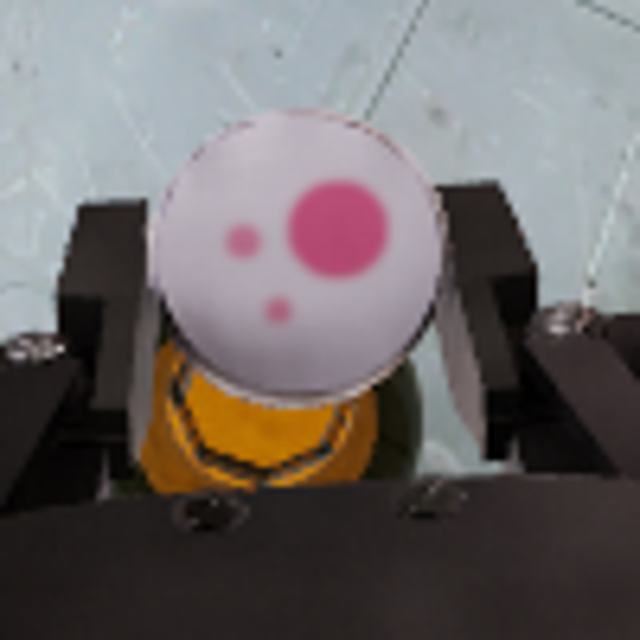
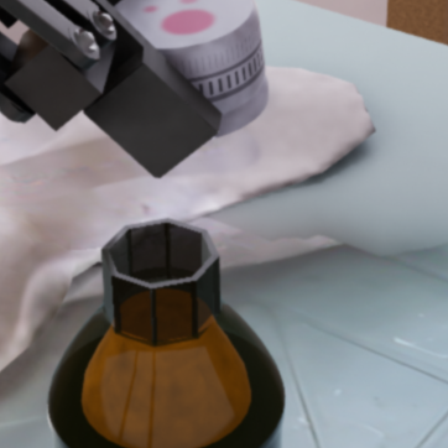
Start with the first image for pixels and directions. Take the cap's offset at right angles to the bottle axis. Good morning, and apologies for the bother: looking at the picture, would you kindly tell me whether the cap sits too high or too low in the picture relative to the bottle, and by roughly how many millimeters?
Too high, by 7 mm
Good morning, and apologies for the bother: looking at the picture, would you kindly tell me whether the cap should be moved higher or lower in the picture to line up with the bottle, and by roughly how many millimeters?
Lower, by 7 mm
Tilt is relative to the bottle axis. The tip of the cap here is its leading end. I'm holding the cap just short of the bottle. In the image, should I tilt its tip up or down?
Down
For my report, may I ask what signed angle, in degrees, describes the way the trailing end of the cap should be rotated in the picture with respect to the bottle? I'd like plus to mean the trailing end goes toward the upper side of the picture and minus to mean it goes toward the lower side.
+5.6°
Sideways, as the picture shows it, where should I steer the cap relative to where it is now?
Further left
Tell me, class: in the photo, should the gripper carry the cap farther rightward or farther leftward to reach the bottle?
It should carry it farther leftward.
